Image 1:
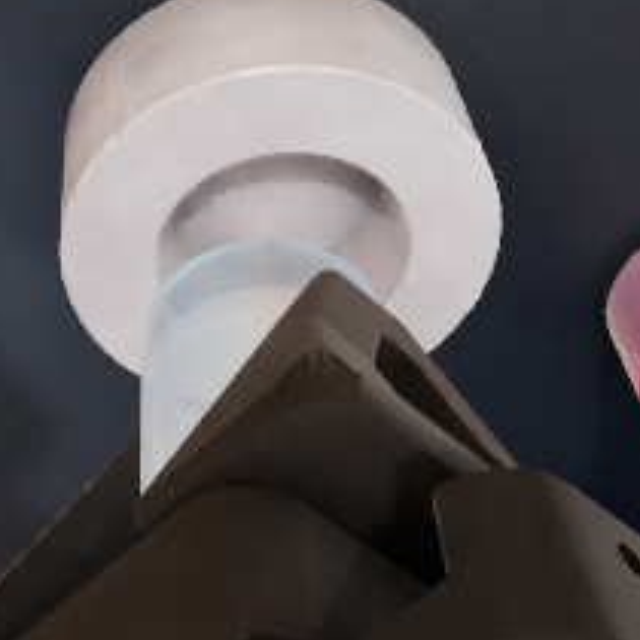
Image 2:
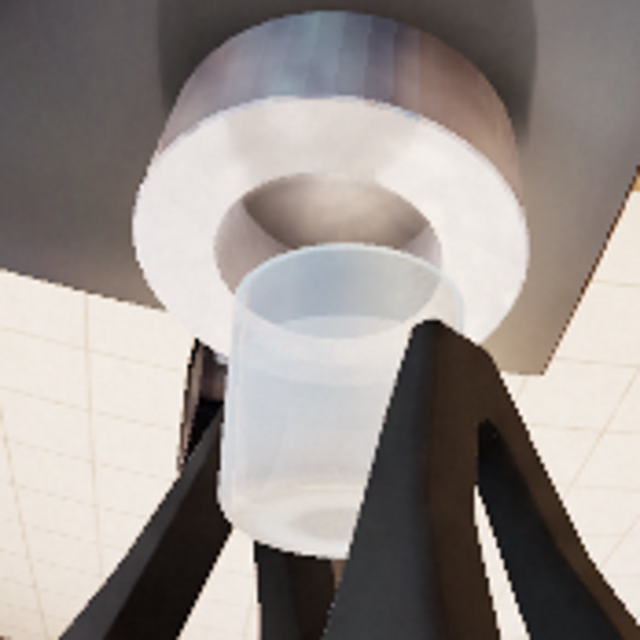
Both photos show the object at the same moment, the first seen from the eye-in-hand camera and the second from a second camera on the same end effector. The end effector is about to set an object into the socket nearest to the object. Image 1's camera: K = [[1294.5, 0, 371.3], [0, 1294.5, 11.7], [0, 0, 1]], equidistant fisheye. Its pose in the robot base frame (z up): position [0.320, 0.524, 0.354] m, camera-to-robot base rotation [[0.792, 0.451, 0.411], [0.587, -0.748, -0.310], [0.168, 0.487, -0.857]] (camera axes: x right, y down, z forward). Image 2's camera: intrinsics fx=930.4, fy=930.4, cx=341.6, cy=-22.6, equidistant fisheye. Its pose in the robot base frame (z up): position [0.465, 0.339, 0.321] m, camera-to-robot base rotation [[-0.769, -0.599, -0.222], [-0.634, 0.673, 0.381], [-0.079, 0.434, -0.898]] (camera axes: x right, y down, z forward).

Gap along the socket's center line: 14.6 mm
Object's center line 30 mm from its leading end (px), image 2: (343, 491)
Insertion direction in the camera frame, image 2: [0.08, -0.43, 0.90]

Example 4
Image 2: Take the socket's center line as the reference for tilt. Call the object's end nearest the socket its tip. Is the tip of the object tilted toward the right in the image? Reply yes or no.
no

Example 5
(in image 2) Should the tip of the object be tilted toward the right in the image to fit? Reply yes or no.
yes
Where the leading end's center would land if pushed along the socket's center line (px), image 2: (355, 249)

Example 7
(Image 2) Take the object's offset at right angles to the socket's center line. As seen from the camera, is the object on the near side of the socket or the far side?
near

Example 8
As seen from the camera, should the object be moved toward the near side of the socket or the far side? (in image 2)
far
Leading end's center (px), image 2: (348, 312)
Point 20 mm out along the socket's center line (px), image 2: (315, 350)
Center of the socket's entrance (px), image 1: (284, 257)
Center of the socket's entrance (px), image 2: (327, 262)
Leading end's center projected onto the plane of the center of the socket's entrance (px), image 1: (256, 278)
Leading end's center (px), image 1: (266, 344)

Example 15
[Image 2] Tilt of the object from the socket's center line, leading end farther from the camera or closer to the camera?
Closer

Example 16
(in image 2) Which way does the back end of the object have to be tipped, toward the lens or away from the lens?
Toward the lens

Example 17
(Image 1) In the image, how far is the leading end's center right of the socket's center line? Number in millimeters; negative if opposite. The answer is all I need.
-4.7
